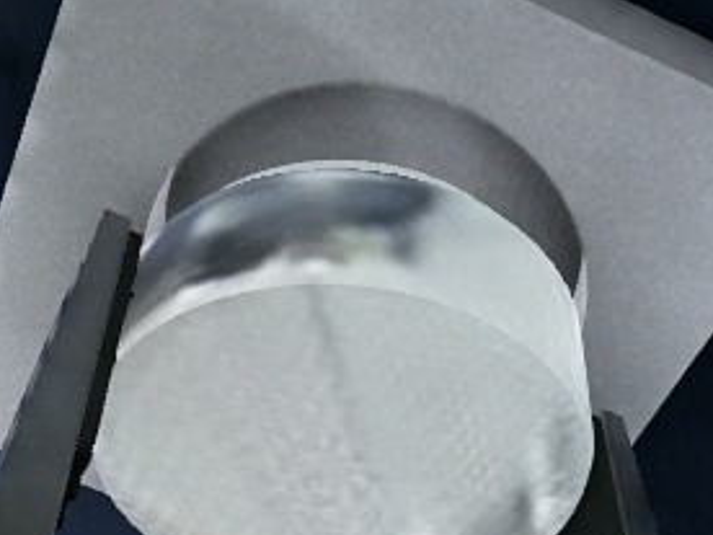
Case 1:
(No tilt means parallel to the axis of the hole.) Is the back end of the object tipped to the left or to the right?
right
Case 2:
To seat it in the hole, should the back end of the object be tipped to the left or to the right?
left
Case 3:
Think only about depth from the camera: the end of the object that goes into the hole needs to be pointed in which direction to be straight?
Away from the camera
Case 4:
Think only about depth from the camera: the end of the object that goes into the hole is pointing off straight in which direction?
Toward the camera
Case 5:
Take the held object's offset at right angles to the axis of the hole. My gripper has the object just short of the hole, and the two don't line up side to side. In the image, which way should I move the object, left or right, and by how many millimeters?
Right, 1.2 mm
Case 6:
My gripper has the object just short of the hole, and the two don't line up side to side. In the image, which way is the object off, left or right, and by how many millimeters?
Left, 1.2 mm
